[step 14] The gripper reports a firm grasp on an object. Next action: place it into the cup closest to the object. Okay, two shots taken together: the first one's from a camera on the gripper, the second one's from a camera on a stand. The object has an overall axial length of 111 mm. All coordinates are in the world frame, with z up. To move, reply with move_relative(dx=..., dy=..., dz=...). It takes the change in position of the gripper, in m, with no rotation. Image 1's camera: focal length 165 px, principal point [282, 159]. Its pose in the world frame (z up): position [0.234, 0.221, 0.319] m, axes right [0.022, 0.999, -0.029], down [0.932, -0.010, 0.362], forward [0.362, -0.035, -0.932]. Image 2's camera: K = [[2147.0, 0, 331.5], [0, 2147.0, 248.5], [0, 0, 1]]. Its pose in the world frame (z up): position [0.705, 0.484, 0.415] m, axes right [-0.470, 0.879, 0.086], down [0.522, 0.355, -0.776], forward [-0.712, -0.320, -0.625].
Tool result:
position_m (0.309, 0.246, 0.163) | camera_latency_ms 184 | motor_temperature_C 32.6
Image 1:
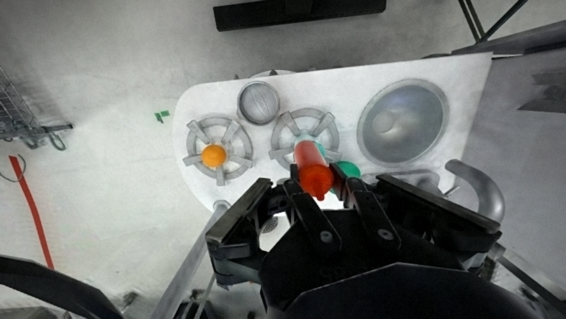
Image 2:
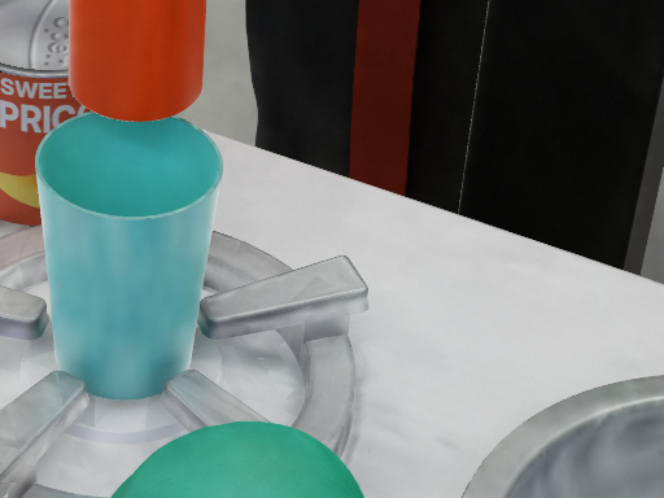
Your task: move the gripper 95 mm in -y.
move_relative(dx=0.000, dy=-0.095, dz=0.000)
